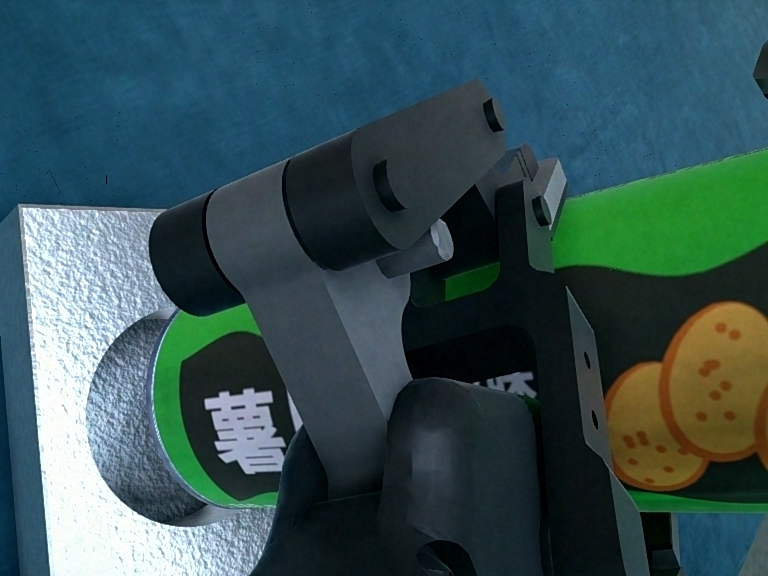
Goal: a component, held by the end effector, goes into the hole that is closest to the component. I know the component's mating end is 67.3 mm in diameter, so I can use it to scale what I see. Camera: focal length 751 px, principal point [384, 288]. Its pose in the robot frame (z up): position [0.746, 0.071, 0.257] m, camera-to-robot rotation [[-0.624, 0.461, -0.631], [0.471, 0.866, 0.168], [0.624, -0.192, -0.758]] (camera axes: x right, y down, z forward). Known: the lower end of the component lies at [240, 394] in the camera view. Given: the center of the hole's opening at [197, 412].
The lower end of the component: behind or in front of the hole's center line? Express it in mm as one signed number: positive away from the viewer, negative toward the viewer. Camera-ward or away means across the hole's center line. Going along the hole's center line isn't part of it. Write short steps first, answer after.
Leading end at [240, 394], hole at [197, 412]
Gap along the axis ≈ 16.6 mm
Pushed straight in, it lands at [215, 398]
Its miss has a component of 19.6 px away from the viewer
Scale that way ≈ 2.92 px/mm
Offset = 19.6 / 2.92 = 6.7 mm
=> +6.7
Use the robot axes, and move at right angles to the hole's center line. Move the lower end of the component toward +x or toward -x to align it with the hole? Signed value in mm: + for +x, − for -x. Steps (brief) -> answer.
Move toward the bottom of the picture ≈ 3.5 mm, along [0.42, 0.91, 0.00]
Move away from the viewer ≈ -6.7 mm, along [-0.91, 0.42, 0.00]
x: 3.5 × 0.42 + -6.7 × -0.91 = 7.6 mm
=> +7.6
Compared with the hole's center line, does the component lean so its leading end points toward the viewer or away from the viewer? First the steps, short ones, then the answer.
If it were straight, the component would be seen about 28° from end-on
It's seen about 42° from end-on
Its tail end leans 42 - 28 = 14° away from the viewer, so its leading end points toward the viewer
=> Toward
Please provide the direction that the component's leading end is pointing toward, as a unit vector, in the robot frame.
[0.19, -0.13, -0.97]
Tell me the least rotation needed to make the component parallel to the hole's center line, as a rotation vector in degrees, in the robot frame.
[7, 11, 0]
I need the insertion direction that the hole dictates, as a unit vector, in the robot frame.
[0.00, 0.00, -1.00]
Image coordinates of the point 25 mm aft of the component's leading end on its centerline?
[299, 386]
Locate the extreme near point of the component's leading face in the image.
[145, 410]
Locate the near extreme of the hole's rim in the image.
[86, 431]
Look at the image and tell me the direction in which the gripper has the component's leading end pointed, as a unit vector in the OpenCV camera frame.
[-0.79, 0.17, 0.59]
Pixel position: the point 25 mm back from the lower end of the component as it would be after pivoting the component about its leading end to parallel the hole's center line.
[283, 386]
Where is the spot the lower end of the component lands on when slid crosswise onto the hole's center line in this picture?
[221, 408]
